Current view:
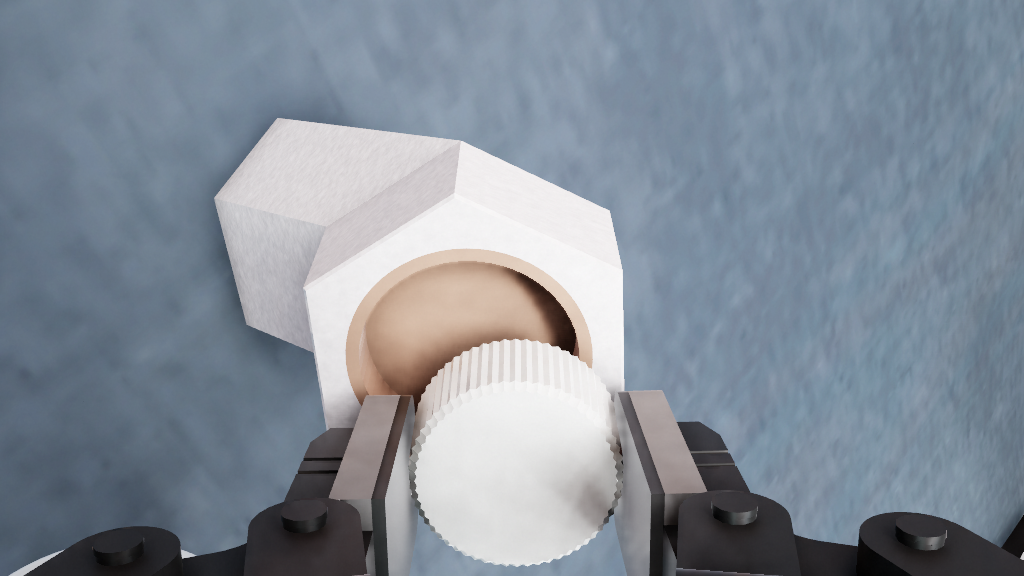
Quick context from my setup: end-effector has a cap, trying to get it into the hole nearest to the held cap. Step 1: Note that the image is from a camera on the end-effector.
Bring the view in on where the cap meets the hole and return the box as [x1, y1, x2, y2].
[250, 56, 770, 576]
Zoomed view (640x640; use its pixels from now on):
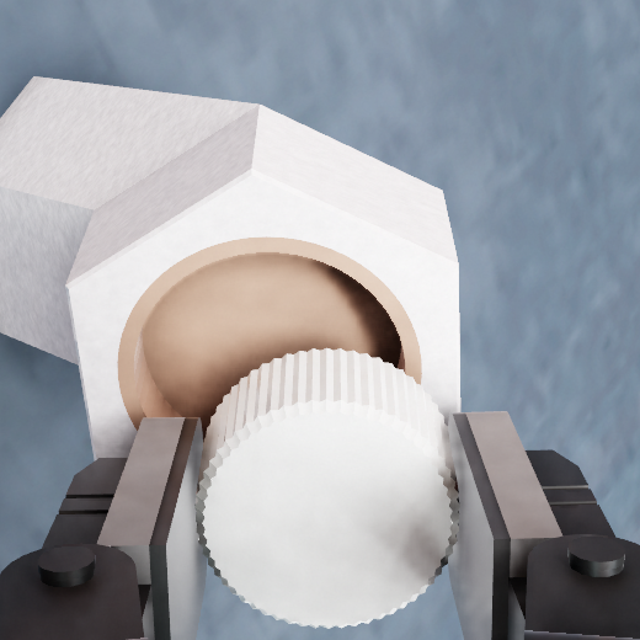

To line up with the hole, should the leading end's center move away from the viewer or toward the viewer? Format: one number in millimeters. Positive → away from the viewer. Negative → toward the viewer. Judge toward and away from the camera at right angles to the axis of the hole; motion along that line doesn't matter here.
-11

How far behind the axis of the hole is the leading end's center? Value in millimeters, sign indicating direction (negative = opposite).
11

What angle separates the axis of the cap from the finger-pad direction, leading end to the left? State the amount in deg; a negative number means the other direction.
-1.1

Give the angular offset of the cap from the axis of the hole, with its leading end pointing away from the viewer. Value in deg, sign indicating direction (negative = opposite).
4.6

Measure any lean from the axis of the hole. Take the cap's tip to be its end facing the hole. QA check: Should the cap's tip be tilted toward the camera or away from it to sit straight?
The tip should be tilted 4.6° toward the camera.
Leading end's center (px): (327, 461)
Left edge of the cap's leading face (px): (202, 457)
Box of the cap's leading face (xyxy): [203, 348, 452, 566]
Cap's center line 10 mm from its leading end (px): (327, 504)
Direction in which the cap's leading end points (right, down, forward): [0.00, -0.38, 0.93]
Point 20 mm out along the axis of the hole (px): (263, 469)
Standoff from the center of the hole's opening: 2 mm
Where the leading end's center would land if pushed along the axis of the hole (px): (327, 451)
